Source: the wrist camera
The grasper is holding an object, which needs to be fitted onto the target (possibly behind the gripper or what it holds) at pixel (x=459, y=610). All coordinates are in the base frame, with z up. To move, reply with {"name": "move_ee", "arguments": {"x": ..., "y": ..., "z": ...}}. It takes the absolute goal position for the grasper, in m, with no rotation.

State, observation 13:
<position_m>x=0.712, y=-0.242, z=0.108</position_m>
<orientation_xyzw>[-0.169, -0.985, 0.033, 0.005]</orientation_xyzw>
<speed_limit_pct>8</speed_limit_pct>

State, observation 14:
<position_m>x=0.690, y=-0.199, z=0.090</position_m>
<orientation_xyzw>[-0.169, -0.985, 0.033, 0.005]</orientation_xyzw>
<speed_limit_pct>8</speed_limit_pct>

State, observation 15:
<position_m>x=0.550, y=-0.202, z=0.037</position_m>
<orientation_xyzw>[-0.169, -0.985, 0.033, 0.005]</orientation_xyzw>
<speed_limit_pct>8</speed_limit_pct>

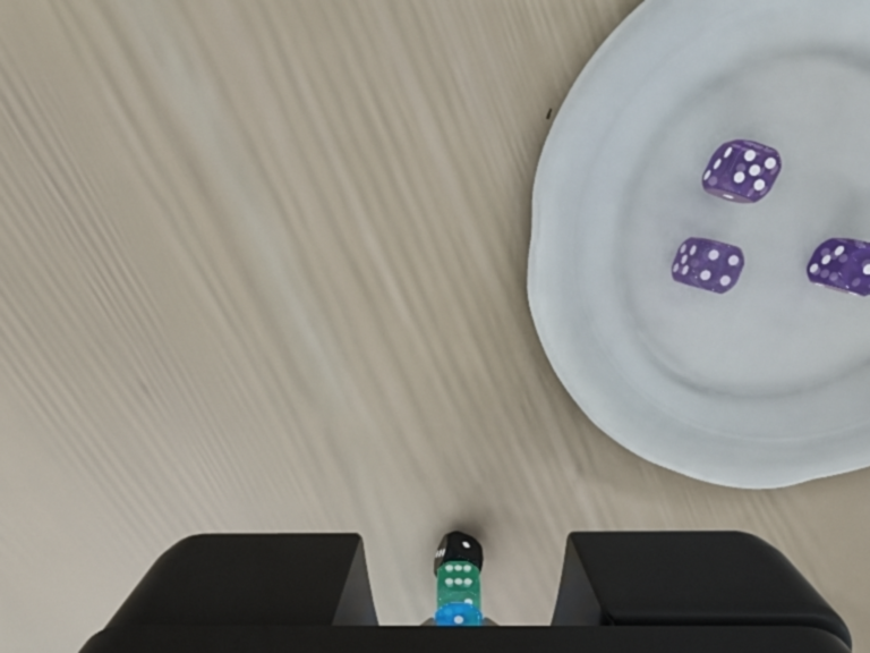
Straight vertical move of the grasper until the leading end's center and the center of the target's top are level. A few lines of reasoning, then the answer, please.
Now at x=0.550, y=-0.202, z=0.037
Move by x=0.000, y=0.000, z=-0.005
x: 0.550 + 0.000 = 0.550
y: -0.202 + 0.000 = -0.202
z: 0.037 - 0.005 = 0.032
Answer: {"name": "move_ee", "arguments": {"x": 0.550, "y": -0.202, "z": 0.032}}

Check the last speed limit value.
8%
